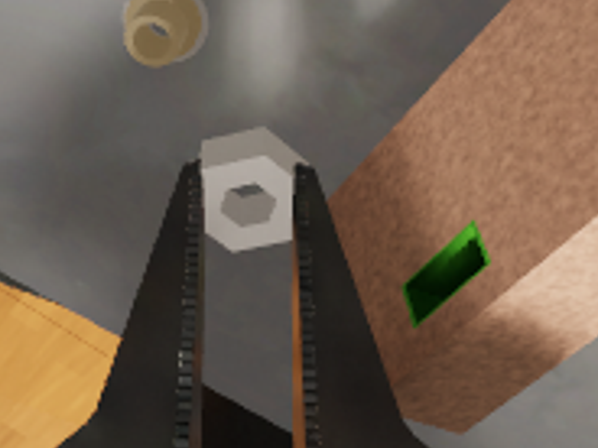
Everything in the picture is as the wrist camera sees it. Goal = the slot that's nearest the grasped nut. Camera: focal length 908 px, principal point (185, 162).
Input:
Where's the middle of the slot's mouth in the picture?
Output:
(443, 275)

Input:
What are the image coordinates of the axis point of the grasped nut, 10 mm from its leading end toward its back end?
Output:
(223, 171)

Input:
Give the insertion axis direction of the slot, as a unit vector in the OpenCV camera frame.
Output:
[0.87, 0.33, 0.37]

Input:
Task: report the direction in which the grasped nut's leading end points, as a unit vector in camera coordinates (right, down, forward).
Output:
[0.74, 0.57, 0.36]

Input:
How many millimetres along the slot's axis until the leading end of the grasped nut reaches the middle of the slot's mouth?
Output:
23.3 mm

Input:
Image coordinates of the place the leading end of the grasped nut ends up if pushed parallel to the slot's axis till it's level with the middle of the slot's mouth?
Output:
(458, 285)

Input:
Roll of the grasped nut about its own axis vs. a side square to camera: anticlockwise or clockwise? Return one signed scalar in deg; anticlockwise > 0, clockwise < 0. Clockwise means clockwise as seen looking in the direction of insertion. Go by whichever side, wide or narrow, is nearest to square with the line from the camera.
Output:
-29

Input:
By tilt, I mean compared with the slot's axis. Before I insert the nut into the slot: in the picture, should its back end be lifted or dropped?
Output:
Dropped

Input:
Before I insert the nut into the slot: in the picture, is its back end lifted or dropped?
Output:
Lifted

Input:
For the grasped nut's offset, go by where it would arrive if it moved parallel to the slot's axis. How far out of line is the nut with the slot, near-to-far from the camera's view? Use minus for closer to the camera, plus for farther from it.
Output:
-3.2 mm

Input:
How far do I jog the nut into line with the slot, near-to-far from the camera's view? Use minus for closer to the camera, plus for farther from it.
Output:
+3.2 mm

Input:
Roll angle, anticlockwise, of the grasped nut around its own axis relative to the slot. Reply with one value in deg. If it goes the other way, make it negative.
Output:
2

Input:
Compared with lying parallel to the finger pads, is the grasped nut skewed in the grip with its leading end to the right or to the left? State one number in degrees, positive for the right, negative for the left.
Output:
46

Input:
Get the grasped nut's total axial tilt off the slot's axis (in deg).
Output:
15°
